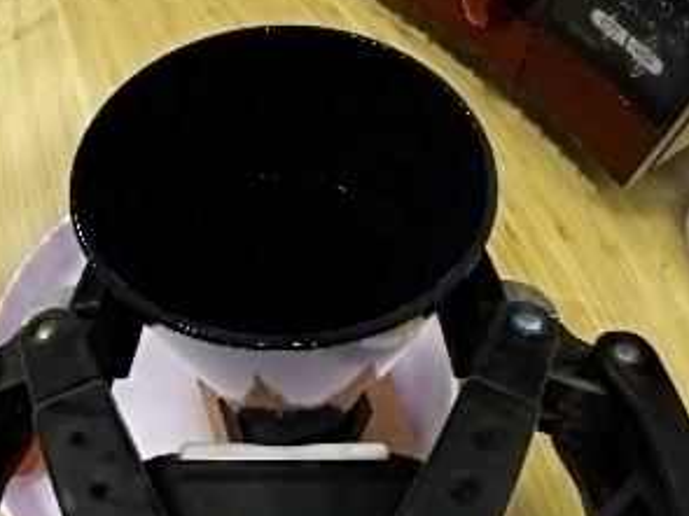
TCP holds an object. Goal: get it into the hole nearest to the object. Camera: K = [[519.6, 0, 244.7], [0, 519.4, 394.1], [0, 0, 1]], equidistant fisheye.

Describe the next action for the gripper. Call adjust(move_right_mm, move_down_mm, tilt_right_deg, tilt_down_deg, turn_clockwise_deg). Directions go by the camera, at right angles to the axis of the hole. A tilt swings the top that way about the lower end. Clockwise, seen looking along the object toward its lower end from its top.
adjust(0.6, 6.7, 0, 0, 0)
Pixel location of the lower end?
(292, 374)
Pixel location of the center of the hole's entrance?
(294, 406)
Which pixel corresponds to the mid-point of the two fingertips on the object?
(286, 216)
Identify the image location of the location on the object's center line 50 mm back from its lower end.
(290, 324)
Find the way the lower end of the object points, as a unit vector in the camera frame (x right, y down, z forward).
[0.10, 0.27, 0.96]
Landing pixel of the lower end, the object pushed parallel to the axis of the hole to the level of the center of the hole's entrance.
(293, 392)
